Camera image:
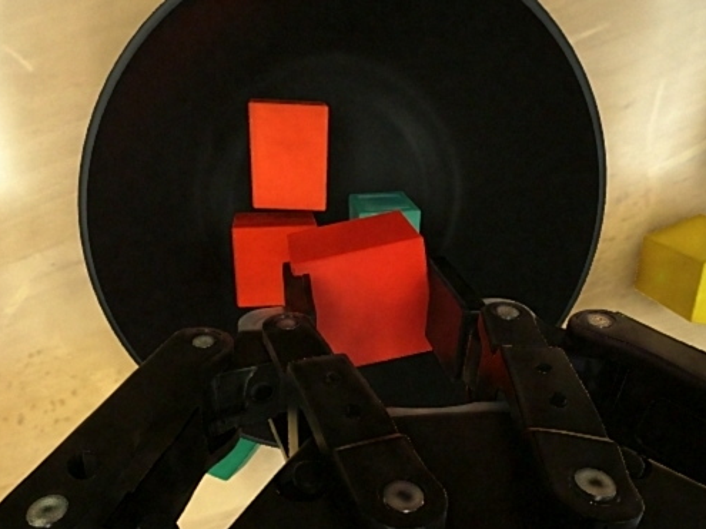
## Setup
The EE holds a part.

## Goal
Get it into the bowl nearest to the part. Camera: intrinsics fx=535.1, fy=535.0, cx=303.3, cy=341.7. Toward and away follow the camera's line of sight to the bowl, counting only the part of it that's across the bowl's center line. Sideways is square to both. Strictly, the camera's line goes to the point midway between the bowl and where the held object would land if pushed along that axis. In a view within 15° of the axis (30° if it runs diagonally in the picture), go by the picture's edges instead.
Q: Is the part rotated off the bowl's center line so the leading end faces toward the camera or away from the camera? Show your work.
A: If it were straight, the part would be seen about 21° from end-on
It's seen about 24° from end-on
Its back end leans 24 - 21 = 3° away from the camera, so its leading end points toward the camera
So: Toward

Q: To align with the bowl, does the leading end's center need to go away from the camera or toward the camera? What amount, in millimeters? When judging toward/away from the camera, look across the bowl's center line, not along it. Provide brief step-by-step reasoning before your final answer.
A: Leading end at (352, 273), bowl at (346, 246)
Gap along the axis ≈ 1.3 mm
Pushed straight in, it lands at (352, 271)
Its miss has a component of 25.4 px away from the camera
Scale that way ≈ 2.87 px/mm
Offset = 25.4 / 2.87 = 8.9 mm
So: Toward, 8.9 mm

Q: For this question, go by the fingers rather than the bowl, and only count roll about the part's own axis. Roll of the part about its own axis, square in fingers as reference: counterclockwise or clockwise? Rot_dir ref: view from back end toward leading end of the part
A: Counterclockwise
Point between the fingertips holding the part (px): (359, 290)
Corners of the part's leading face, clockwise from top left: (285, 233), (399, 205), (413, 309), (310, 333)
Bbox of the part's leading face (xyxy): [285, 205, 413, 333]
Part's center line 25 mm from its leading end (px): (365, 305)
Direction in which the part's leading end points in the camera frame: [-0.07, -0.49, 0.87]
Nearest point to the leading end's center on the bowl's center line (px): (346, 248)
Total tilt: 3°
